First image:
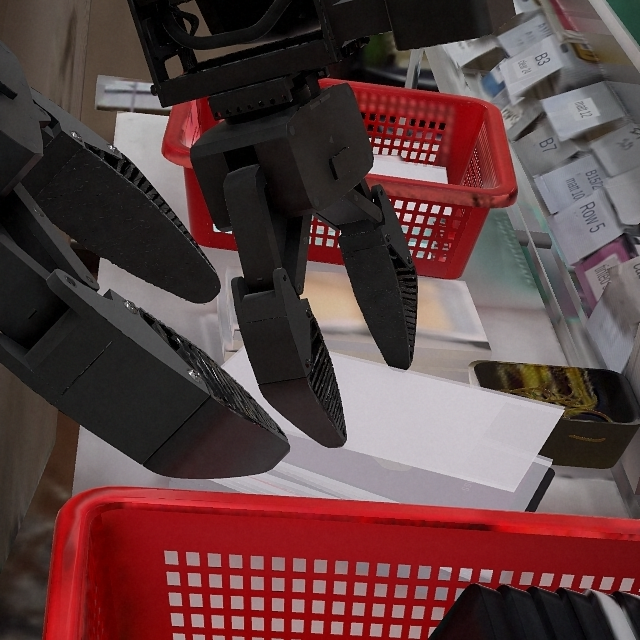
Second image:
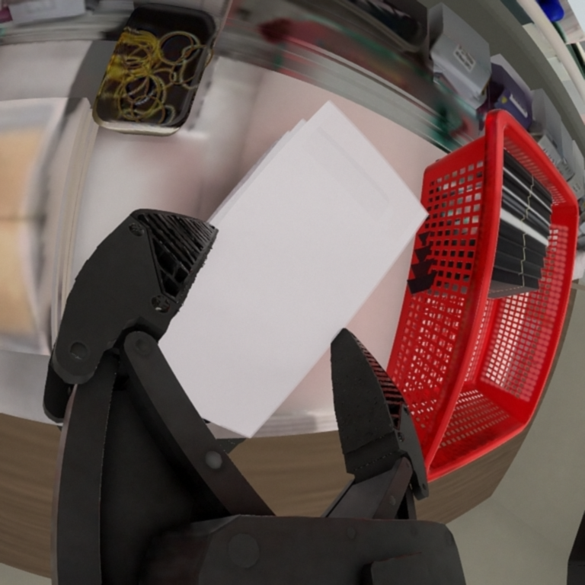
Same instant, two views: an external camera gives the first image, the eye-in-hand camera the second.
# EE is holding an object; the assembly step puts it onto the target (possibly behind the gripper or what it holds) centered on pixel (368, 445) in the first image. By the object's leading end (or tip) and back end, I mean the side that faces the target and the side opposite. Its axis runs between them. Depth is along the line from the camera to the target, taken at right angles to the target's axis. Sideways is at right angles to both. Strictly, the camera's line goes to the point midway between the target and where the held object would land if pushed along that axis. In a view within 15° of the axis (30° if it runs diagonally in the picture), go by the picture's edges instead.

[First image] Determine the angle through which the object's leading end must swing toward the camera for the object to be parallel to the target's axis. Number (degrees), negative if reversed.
-1
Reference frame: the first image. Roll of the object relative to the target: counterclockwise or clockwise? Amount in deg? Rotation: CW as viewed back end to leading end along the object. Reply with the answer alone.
clockwise, 1 degree
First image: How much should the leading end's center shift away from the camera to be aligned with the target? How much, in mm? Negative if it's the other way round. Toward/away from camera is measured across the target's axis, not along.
-1
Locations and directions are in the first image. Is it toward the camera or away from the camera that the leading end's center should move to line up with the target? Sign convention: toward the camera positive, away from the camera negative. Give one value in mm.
1
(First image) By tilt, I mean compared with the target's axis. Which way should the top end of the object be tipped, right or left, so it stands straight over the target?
It should be tipped right.
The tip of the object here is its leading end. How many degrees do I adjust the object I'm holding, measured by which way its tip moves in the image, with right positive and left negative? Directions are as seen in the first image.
-6°
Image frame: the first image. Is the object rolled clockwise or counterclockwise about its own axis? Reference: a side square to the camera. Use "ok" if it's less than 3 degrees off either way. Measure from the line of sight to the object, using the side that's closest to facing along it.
clockwise
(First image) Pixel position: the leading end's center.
(374, 408)
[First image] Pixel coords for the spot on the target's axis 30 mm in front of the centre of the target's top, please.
(377, 395)
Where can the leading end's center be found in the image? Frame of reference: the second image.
(283, 286)
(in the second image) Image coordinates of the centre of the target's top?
(272, 279)
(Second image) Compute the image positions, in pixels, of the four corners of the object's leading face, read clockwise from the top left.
(328, 100), (426, 214), (249, 436), (119, 371)
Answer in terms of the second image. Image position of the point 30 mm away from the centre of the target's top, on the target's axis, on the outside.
(291, 289)
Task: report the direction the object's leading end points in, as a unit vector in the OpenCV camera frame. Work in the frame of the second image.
[-0.31, -0.28, 0.91]
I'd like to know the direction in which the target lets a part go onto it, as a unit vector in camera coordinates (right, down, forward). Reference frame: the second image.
[-0.36, -0.20, 0.91]
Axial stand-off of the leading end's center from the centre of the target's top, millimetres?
21 mm
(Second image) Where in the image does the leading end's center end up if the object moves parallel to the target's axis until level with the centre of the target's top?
(270, 279)
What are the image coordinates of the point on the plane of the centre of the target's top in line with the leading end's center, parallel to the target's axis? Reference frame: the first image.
(367, 443)
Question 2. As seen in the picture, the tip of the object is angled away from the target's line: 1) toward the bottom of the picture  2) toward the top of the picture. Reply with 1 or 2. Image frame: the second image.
2
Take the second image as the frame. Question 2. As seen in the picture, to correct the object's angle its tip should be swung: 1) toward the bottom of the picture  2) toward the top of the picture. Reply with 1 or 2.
1
